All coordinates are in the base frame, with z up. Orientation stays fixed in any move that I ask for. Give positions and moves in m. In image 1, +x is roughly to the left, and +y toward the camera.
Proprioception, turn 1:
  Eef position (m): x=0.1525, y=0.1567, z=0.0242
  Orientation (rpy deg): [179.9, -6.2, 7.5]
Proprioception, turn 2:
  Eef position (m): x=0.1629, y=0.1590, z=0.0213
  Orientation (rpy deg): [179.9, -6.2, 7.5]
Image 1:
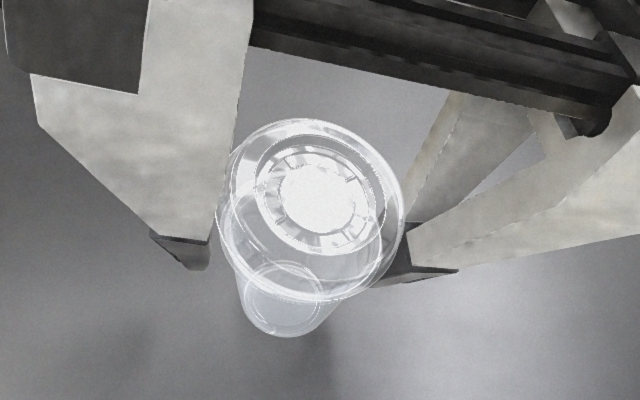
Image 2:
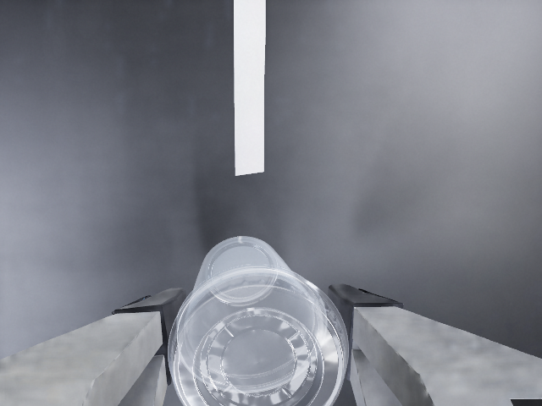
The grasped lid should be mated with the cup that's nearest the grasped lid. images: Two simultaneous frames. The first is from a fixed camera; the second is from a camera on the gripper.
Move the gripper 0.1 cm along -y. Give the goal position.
x=0.1629, y=0.1580, z=0.0213

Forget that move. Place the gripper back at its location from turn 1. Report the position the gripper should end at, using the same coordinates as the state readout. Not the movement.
x=0.1525, y=0.1567, z=0.0242
